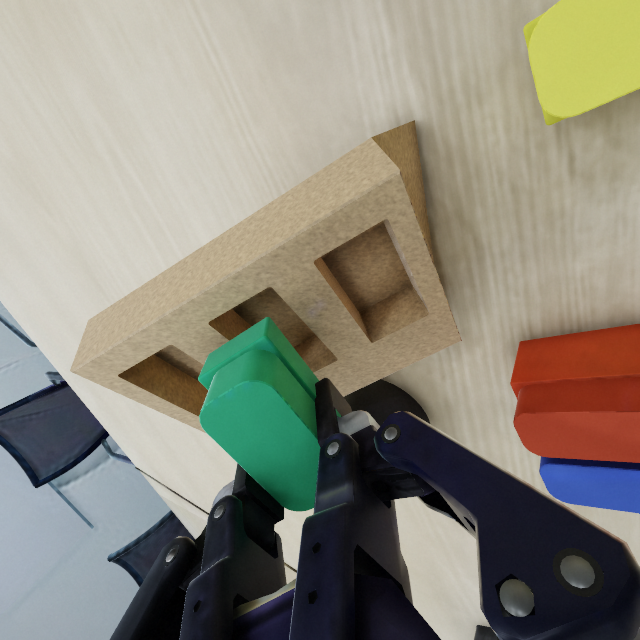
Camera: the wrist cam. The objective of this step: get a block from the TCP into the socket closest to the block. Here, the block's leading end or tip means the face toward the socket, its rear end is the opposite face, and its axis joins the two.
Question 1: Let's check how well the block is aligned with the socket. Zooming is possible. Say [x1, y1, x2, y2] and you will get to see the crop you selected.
[100, 160, 430, 490]
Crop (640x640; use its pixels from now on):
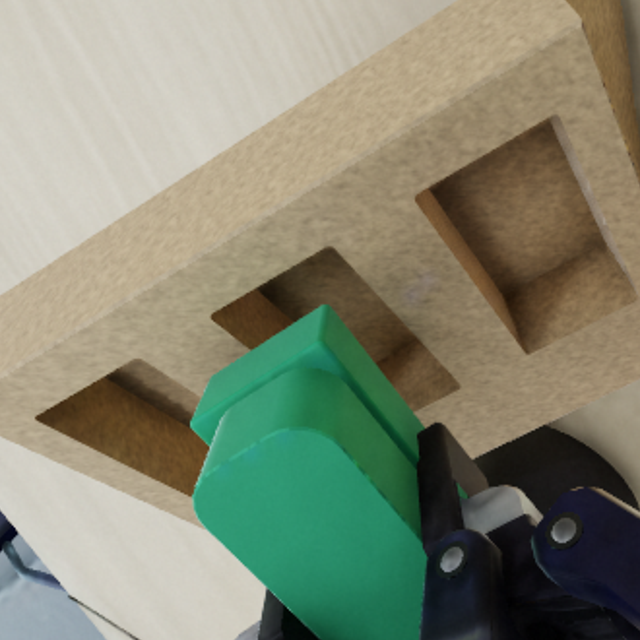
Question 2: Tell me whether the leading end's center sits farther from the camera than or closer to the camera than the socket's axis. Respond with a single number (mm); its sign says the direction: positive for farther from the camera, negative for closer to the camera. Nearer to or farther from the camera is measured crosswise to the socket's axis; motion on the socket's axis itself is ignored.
5.6
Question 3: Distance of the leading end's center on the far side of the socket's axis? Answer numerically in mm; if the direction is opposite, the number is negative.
5.6
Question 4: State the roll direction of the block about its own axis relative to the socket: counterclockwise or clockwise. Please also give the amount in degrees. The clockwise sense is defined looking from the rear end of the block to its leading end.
1.0 degrees counterclockwise
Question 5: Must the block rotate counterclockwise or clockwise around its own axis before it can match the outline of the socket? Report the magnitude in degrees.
1.0 degrees clockwise
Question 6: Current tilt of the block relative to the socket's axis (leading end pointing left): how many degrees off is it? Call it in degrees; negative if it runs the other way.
-6.2
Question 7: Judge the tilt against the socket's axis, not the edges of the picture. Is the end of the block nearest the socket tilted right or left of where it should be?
right
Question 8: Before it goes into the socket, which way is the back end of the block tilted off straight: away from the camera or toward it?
The back end is tilted 22.3° toward the camera.
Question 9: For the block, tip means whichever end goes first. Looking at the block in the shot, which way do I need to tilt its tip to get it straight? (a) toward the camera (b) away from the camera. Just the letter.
a
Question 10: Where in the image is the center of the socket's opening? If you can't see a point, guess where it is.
[349, 356]
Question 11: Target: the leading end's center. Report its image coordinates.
[352, 442]
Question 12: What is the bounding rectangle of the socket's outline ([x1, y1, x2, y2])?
[206, 244, 463, 437]
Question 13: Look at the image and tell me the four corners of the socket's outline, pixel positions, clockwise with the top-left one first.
[206, 316], [330, 244], [463, 387], [363, 437]
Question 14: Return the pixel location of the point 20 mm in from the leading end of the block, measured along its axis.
[349, 499]
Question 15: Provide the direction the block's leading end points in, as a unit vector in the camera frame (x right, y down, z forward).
[-0.08, -0.40, 0.91]
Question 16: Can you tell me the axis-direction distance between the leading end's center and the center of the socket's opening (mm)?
20.8
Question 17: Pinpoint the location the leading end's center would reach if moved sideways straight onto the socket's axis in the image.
[361, 426]
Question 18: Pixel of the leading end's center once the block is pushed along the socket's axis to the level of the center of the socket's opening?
[341, 372]
